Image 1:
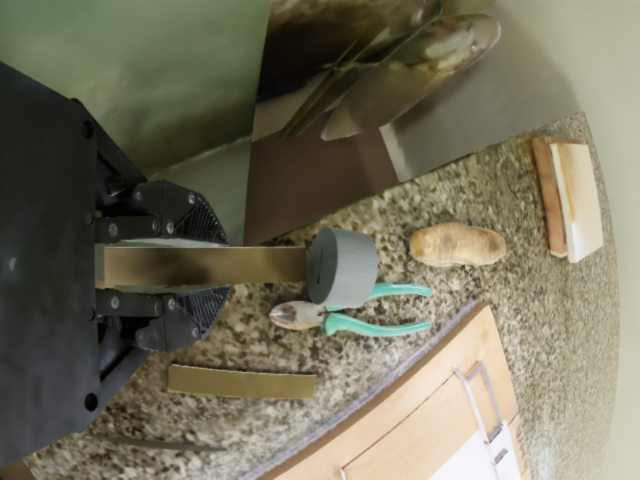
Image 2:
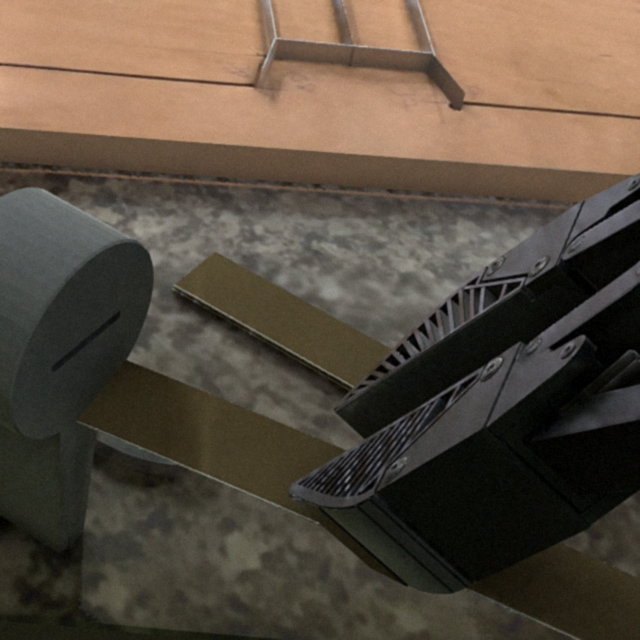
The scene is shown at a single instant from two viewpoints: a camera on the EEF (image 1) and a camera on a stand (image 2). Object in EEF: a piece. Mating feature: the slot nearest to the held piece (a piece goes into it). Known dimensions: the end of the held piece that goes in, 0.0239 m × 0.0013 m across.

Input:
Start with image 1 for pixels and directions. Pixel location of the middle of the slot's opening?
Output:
(320, 265)

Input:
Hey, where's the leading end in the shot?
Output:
(306, 263)

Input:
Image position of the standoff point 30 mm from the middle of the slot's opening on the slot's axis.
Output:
(276, 259)

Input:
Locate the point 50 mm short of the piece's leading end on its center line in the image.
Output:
(233, 265)

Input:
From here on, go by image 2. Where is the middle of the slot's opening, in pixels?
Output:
(86, 341)

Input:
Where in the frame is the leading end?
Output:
(102, 390)

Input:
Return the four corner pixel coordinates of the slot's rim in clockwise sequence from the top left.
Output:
(52, 366), (120, 309), (119, 317), (51, 374)

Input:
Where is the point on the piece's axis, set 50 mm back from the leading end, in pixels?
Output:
(293, 473)

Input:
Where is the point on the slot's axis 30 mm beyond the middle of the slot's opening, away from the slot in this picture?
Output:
(191, 402)

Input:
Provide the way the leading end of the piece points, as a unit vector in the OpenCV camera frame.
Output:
[-0.91, -0.37, 0.18]

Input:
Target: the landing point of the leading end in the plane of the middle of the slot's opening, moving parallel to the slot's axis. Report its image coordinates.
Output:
(83, 379)

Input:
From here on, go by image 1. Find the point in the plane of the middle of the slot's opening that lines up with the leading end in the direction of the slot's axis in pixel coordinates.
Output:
(313, 264)

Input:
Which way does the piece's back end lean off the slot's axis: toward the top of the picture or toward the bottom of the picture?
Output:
Down

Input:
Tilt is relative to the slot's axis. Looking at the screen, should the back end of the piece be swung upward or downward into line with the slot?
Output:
upward

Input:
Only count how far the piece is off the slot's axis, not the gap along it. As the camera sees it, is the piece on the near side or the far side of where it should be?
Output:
the far side

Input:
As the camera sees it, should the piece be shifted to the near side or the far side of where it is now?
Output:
the near side

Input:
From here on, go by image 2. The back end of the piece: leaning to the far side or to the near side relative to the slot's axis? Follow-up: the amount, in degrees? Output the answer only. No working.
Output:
Far side, 6°
